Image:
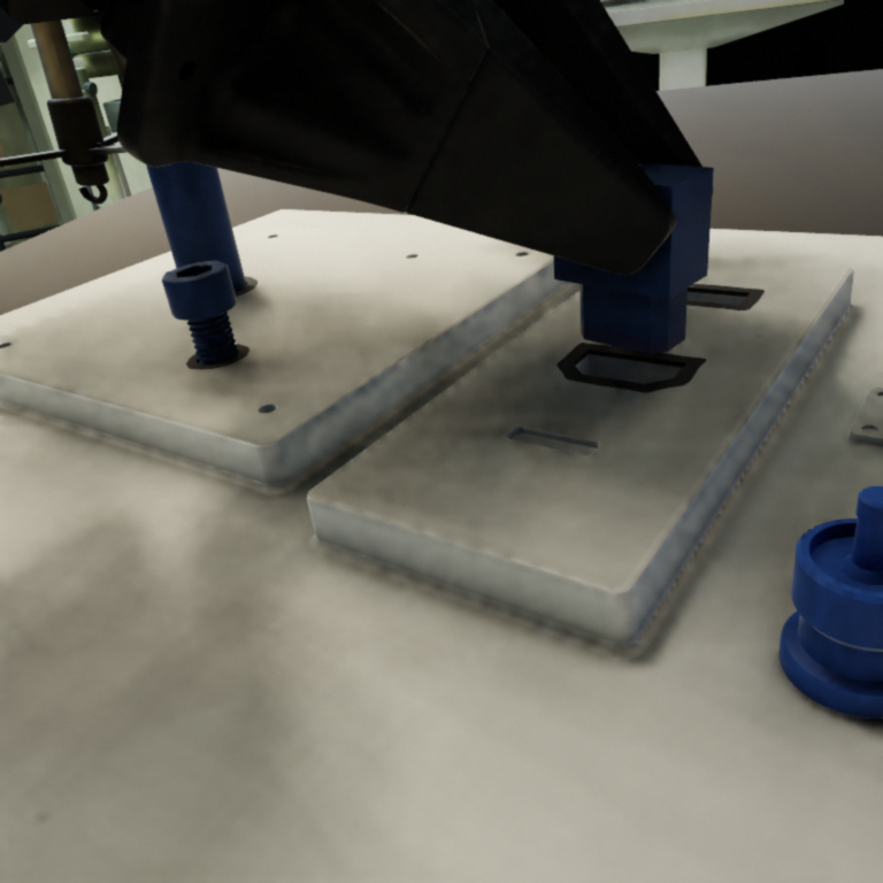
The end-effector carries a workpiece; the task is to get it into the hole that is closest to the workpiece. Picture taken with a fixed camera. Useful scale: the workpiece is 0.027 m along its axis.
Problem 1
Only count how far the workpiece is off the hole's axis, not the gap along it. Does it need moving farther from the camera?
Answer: Yes.

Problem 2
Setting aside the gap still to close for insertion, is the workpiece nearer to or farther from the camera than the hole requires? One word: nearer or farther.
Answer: nearer

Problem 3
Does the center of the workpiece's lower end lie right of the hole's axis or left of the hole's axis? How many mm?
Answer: 1 mm right

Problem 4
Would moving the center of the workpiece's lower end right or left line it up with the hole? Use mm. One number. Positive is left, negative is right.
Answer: 1

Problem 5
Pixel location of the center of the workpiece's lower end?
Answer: (628, 338)

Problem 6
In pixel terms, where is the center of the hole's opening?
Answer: (624, 367)

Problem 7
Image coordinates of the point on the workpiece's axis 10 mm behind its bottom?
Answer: (629, 280)

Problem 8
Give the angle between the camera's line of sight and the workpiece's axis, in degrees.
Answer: 67

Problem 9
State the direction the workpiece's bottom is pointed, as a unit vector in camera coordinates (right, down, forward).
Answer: [0.11, 0.87, 0.49]

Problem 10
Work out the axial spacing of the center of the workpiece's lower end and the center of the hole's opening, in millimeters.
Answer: 6

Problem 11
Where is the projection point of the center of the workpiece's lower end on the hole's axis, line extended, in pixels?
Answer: (623, 332)

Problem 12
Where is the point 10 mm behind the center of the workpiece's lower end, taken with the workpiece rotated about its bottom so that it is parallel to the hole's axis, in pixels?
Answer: (627, 280)

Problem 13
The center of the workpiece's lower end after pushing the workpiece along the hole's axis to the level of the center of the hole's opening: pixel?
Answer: (629, 372)
